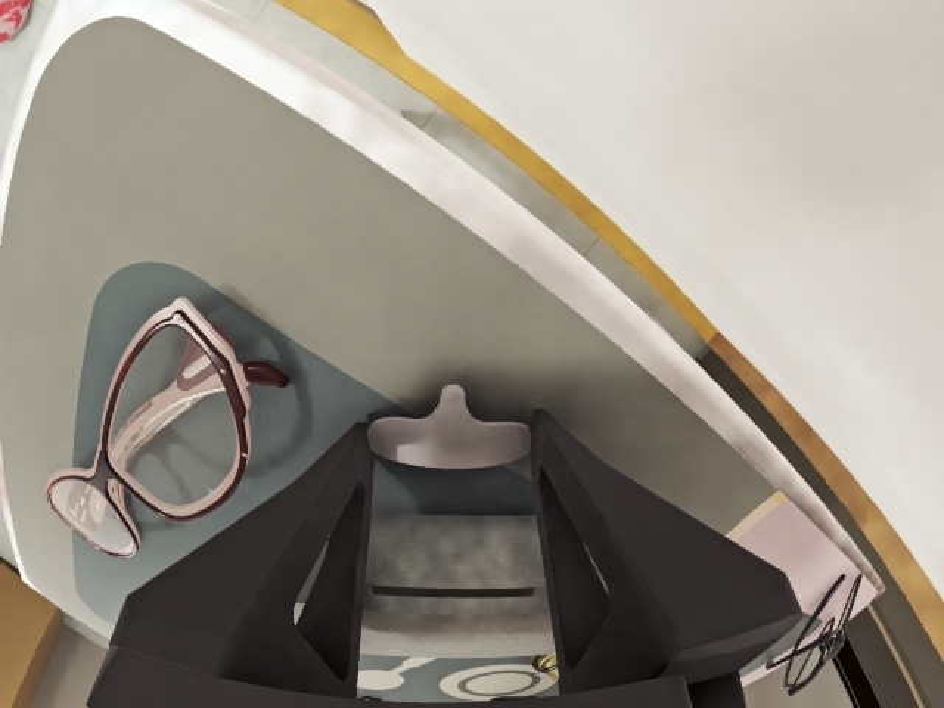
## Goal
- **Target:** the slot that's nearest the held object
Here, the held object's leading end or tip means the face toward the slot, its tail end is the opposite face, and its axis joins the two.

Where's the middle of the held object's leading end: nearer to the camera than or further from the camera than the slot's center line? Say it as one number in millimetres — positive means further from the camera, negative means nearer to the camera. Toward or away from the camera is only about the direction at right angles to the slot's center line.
25
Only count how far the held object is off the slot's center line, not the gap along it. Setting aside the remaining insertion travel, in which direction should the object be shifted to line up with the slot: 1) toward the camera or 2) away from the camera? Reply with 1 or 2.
1
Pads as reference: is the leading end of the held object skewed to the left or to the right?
left
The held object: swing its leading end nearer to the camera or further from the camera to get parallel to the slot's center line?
nearer
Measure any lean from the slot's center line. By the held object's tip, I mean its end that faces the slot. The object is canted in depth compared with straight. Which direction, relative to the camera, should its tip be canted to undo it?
Toward the camera
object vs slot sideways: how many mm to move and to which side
4 mm, right
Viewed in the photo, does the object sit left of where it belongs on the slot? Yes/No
Yes
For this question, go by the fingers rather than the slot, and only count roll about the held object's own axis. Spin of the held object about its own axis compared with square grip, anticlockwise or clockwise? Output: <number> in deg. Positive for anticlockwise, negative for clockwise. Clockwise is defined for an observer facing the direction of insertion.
1
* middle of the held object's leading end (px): (447, 467)
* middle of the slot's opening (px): (453, 593)
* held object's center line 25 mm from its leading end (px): (452, 394)
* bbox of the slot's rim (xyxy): [369, 584, 537, 596]
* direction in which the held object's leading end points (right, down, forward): [-0.09, 0.84, 0.53]
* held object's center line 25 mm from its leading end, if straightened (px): (451, 390)
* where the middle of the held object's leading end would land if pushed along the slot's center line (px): (444, 523)
